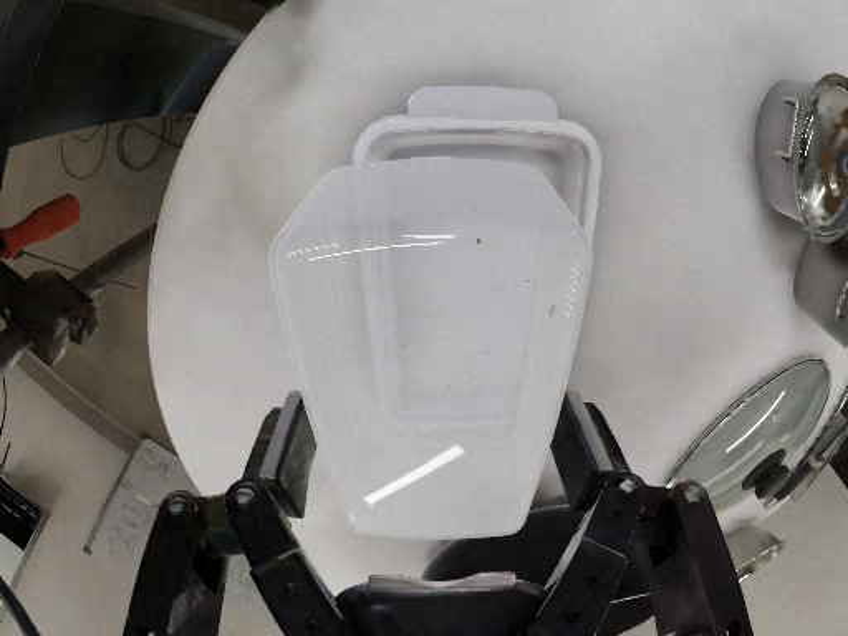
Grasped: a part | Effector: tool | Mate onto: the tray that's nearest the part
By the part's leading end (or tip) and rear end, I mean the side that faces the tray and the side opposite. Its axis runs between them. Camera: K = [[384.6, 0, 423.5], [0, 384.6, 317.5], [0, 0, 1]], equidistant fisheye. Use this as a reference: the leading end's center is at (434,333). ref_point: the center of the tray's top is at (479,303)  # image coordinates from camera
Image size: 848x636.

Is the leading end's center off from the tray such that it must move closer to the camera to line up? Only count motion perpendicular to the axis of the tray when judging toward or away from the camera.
yes
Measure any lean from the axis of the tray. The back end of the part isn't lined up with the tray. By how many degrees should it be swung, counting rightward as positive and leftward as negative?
+3.7°
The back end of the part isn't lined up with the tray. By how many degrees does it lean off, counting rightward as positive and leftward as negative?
-3.7°
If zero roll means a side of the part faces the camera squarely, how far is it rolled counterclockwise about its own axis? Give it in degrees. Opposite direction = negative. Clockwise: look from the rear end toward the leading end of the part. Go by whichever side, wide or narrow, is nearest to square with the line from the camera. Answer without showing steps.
1.5
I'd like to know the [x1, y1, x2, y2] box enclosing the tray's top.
[354, 86, 601, 442]
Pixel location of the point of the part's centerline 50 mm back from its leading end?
(433,417)
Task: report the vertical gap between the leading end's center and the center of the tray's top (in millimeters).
7.5 mm
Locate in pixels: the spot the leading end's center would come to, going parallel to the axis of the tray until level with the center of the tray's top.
(433,324)
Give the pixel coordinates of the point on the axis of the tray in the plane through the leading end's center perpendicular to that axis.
(482,311)
